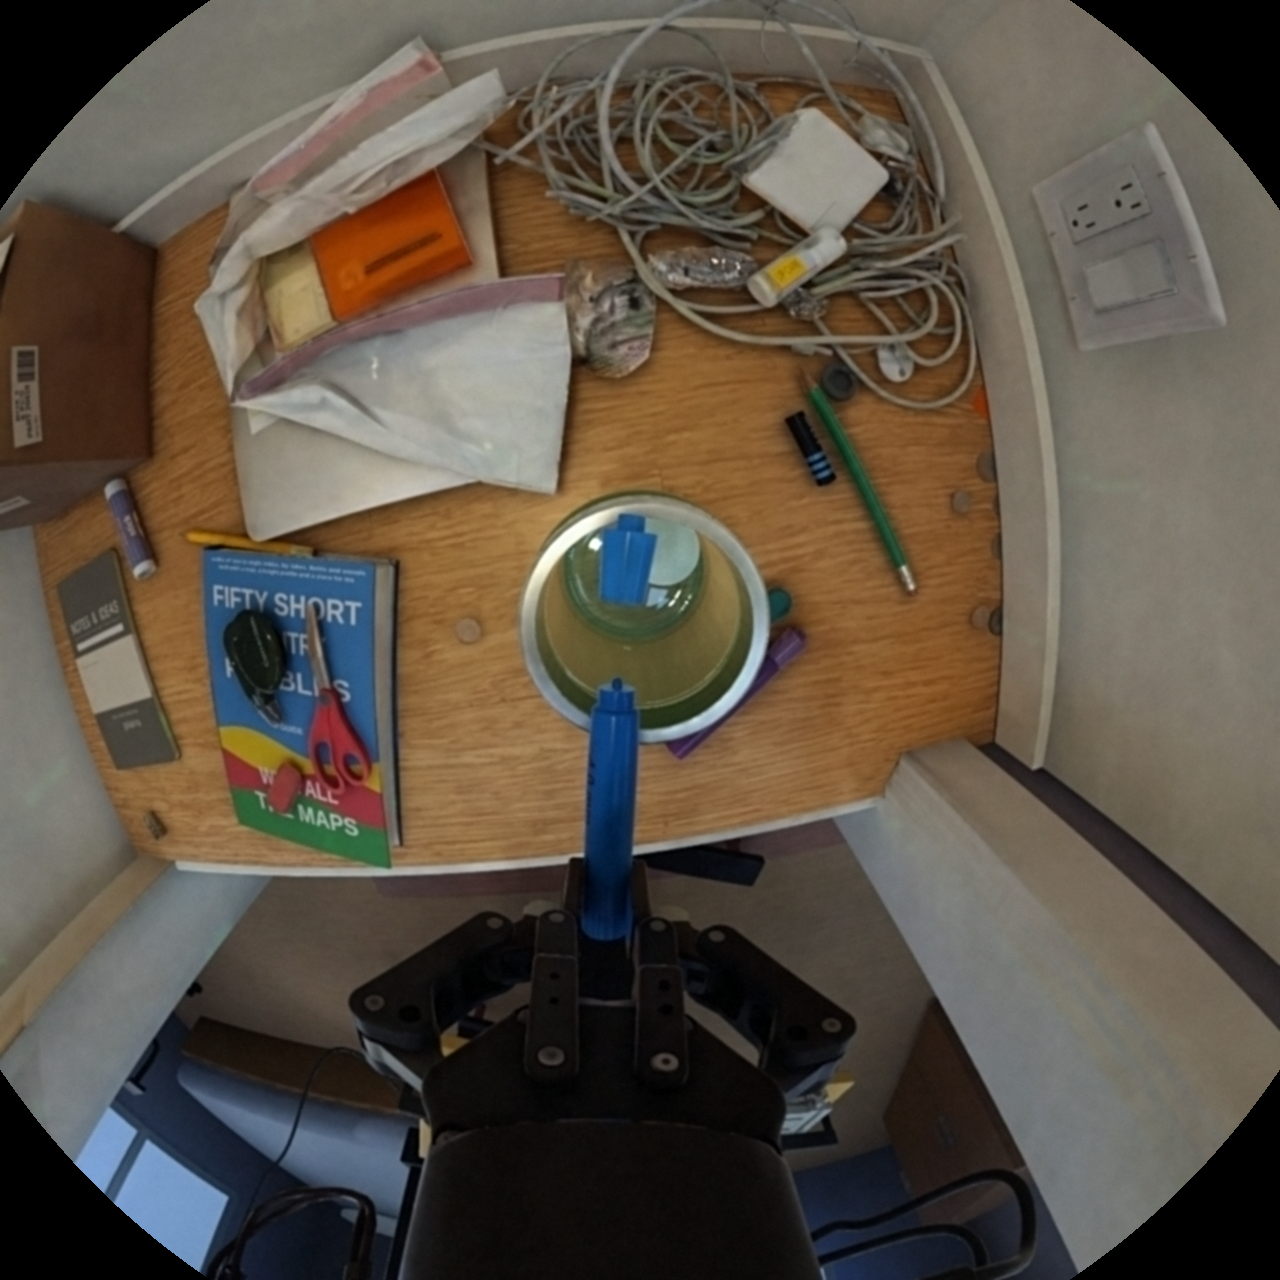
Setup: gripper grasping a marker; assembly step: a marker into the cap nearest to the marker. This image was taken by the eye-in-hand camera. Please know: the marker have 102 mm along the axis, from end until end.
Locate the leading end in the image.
(617, 677)
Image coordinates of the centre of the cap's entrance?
(621, 600)
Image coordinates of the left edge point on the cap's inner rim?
(601, 598)
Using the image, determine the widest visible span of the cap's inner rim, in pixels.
40
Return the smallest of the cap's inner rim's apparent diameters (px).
5
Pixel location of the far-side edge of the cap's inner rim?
(622, 598)
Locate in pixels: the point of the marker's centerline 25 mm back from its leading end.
(613, 748)
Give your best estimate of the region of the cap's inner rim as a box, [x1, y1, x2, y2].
[601, 597, 641, 604]
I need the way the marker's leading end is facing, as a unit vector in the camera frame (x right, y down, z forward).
[0.06, -0.99, -0.12]
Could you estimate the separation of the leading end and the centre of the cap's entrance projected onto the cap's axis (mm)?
26.0
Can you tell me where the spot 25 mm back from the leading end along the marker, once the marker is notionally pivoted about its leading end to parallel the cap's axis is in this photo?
(609, 746)
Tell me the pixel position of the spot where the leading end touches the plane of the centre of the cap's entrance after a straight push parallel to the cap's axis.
(626, 599)
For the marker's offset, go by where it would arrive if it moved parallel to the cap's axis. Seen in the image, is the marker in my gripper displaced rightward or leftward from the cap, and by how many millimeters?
Rightward, 1.6 mm
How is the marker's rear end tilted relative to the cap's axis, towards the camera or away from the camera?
towards
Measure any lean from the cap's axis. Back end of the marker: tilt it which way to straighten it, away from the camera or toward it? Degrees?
Away from the camera, 4°
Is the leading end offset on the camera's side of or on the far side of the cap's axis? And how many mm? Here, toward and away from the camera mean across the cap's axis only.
Hard to tell from this view: probably between 4.0 mm to the camera's side and 7.0 mm to the far side. A closer look or another angle would help.
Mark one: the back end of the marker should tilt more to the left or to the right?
left
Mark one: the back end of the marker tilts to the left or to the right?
right
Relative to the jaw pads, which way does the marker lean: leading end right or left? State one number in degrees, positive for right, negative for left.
-1
